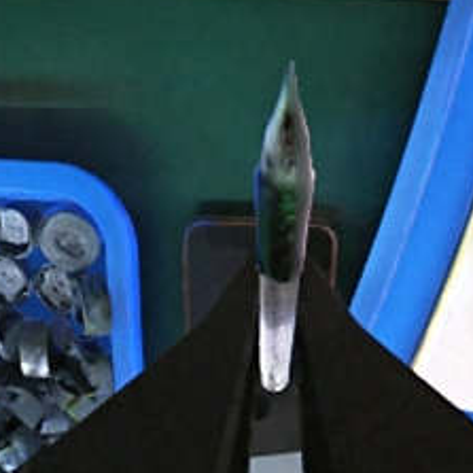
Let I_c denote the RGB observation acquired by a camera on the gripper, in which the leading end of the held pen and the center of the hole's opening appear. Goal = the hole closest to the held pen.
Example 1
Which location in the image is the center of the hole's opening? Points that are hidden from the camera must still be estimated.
(255, 407)

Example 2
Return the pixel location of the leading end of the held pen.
(274, 379)

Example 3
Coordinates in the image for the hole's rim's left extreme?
(239, 406)

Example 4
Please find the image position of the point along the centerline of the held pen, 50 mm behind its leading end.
(277, 324)

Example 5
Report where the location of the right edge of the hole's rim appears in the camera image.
(271, 407)

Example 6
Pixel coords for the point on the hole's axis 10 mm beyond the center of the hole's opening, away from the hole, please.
(255, 395)

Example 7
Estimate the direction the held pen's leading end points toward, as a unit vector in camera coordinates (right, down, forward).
[-0.05, 0.69, 0.72]

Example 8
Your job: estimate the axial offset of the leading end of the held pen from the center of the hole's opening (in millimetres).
11.2 mm

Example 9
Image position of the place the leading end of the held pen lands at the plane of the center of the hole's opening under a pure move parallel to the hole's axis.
(273, 394)

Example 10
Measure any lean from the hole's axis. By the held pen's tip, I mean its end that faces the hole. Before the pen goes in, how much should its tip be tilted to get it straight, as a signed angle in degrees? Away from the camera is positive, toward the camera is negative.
-11°

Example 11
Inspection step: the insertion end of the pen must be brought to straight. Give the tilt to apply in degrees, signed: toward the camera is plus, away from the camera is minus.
11°

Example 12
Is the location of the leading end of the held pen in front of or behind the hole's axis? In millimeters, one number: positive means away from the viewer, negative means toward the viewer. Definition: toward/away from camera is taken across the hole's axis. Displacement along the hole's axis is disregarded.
5.7

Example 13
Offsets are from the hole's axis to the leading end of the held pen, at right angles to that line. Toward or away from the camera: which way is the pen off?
Away from the camera
